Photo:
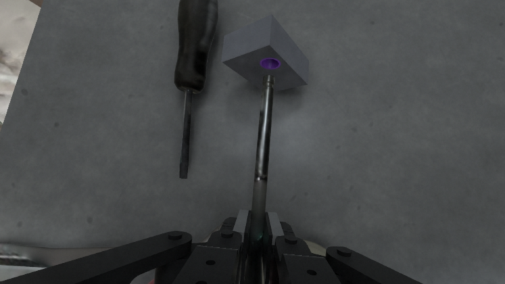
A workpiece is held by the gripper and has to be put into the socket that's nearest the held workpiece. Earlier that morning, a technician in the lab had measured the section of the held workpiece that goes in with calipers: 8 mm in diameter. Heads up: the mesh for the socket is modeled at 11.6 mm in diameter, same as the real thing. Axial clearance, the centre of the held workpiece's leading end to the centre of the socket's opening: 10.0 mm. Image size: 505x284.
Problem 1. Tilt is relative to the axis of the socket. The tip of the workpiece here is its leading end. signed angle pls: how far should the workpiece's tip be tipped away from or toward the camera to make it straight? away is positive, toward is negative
-4°
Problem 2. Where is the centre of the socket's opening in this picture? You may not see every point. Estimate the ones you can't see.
(270, 63)
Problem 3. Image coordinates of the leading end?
(268, 77)
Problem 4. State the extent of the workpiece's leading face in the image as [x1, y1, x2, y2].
[262, 74, 274, 80]
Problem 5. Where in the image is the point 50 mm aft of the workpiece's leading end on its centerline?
(263, 150)
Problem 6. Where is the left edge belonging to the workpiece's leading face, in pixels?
(262, 77)
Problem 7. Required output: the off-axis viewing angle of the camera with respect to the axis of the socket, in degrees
59 degrees
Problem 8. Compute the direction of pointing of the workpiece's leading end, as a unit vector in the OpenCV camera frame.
[0.09, -0.96, 0.26]
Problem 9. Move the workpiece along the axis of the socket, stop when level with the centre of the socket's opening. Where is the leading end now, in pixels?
(269, 64)
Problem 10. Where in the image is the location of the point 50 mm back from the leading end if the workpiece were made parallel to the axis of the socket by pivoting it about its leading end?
(263, 151)
